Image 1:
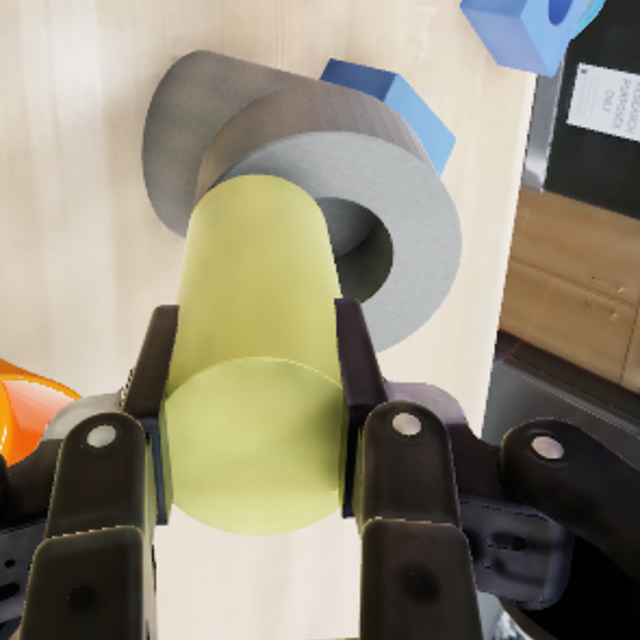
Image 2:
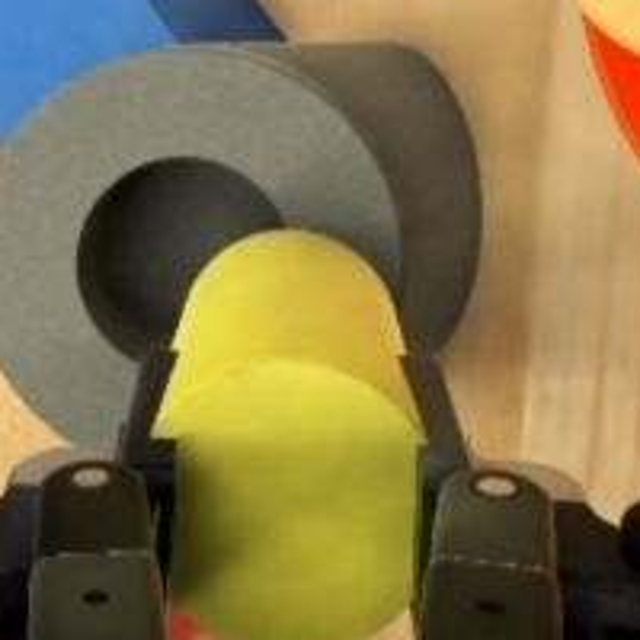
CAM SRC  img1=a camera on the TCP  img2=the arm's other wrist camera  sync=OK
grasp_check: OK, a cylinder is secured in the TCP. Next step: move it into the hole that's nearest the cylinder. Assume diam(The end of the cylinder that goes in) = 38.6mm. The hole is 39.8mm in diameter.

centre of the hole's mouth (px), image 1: (324, 257)
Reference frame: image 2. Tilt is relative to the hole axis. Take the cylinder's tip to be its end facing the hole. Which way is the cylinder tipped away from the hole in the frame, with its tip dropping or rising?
rising
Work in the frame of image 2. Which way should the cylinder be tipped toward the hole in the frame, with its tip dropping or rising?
dropping
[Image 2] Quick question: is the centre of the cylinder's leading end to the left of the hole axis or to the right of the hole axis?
right
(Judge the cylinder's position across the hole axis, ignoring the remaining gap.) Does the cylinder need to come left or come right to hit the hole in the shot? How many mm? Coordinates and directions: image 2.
Left, 19 mm
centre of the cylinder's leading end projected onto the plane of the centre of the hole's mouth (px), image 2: (289, 328)
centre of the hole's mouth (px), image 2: (184, 266)
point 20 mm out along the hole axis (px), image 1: (332, 301)
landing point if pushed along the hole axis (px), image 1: (257, 227)
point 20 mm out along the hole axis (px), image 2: (175, 288)
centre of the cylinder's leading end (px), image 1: (257, 237)
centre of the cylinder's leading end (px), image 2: (289, 336)
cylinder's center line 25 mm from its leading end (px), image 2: (289, 380)
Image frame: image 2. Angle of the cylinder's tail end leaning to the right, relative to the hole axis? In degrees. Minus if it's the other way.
0
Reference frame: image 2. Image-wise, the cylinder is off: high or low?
Low
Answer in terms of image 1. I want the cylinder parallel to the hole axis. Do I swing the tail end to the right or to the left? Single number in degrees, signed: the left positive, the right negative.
0
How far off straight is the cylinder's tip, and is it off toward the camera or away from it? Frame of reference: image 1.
3°, away from the camera
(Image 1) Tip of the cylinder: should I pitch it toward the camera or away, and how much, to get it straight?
Toward, 3°
